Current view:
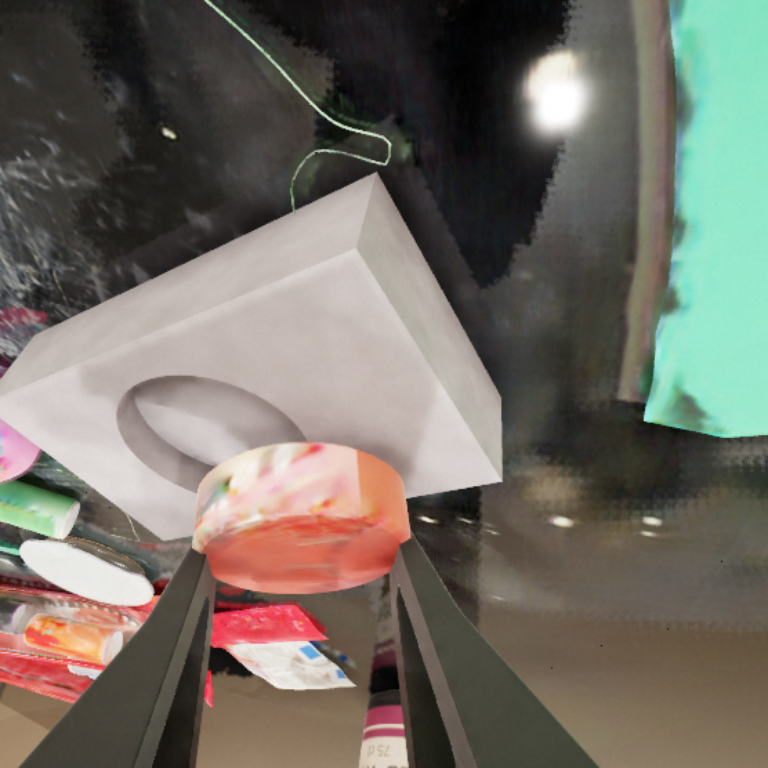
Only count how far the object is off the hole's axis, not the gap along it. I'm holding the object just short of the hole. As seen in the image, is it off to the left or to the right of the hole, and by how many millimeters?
To the right, 25.5 mm
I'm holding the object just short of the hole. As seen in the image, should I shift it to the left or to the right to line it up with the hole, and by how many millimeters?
To the left, 25.5 mm
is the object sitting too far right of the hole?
yes
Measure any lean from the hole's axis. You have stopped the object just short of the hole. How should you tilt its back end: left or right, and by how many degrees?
Left, 14°
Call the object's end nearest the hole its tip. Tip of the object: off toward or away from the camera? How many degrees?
Toward, 2°
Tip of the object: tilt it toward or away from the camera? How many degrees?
Away, 2°
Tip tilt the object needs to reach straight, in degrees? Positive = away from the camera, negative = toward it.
+2°
